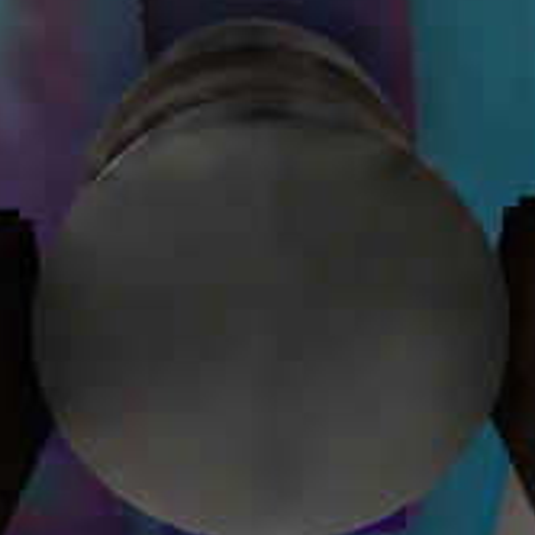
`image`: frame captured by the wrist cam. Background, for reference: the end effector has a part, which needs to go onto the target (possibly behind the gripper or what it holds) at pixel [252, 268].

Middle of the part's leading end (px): (270, 302)
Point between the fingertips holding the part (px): (269, 317)
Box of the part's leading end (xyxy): [65, 93, 474, 471]
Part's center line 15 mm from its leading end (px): (270, 362)
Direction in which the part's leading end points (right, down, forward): [0.05, -0.31, 0.95]
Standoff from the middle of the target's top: 4.9 mm
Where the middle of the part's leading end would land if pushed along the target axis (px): (270, 284)
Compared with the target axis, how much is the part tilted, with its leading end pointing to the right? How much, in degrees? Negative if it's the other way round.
1
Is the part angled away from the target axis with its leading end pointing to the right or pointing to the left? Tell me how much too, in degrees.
Right, 1 degree
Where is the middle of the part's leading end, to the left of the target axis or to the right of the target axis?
Right
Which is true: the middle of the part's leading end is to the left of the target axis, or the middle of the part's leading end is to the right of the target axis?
Right
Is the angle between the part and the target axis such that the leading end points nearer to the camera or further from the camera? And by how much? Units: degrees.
Further, 4 degrees
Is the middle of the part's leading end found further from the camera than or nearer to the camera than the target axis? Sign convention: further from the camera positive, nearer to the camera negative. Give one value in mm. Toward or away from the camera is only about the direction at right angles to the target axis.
2.2
